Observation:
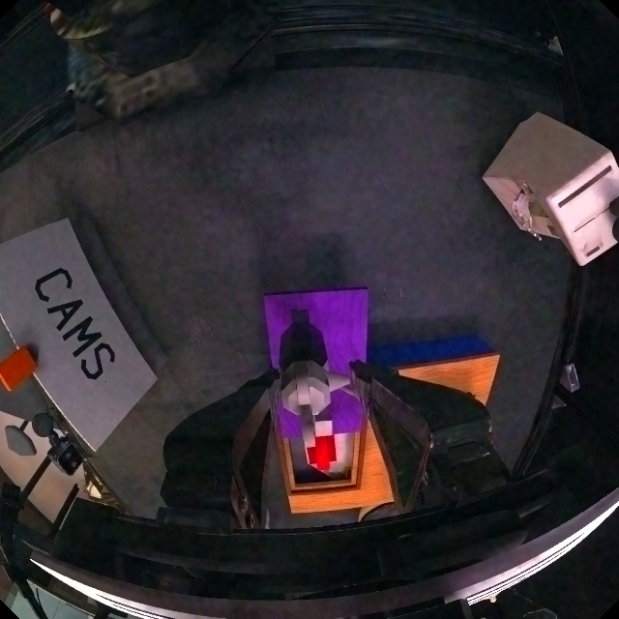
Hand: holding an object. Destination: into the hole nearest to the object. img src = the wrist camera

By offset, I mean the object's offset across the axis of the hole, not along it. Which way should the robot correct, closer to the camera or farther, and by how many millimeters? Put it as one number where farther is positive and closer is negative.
-6.3 mm
